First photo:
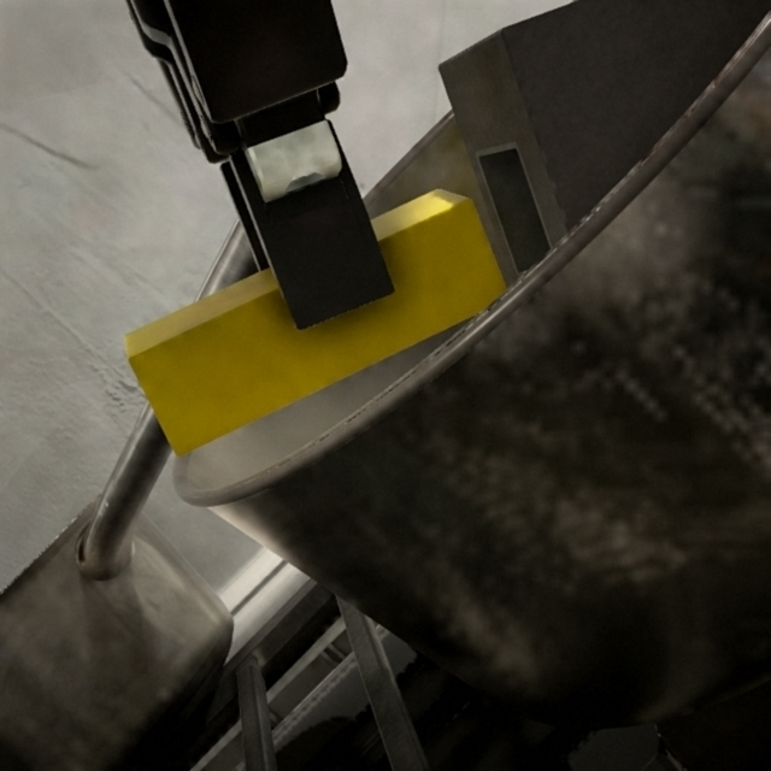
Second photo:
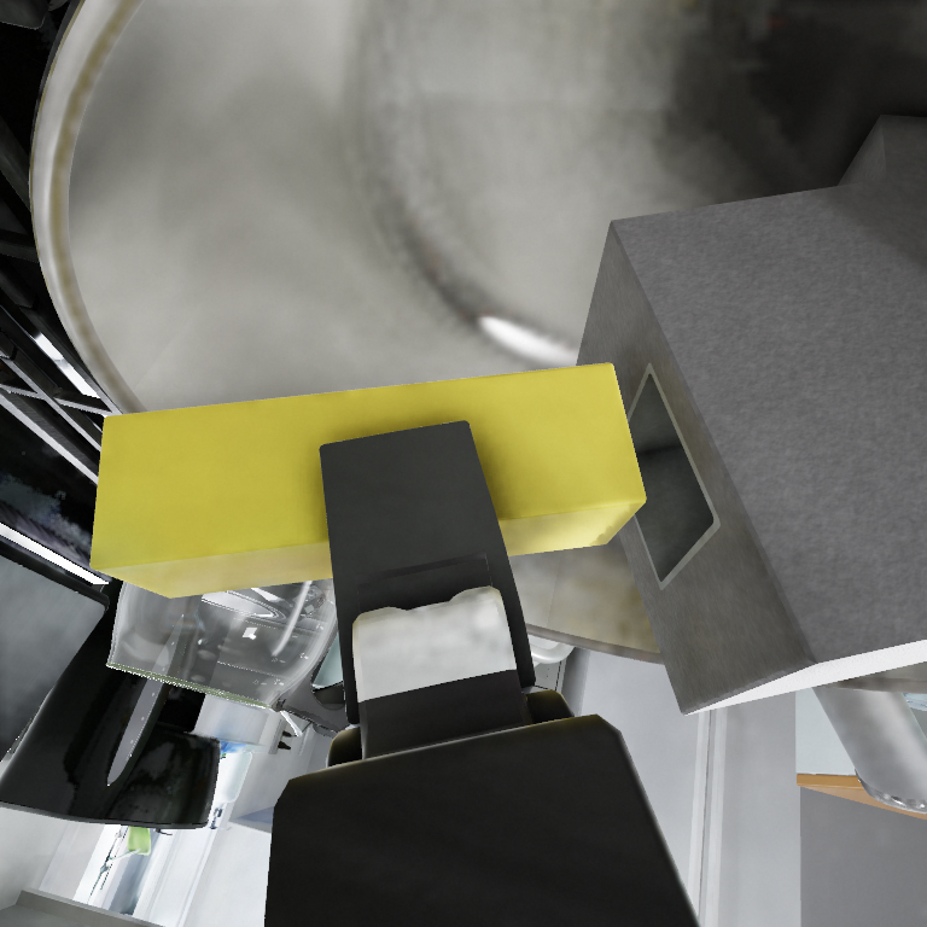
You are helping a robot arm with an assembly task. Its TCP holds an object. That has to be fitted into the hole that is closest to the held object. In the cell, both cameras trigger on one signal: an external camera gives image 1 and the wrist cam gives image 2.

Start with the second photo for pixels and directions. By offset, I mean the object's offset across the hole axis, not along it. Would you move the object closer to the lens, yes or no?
No

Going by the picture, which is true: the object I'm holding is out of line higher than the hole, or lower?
higher

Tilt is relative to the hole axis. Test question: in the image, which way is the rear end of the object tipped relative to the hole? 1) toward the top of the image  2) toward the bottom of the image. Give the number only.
1
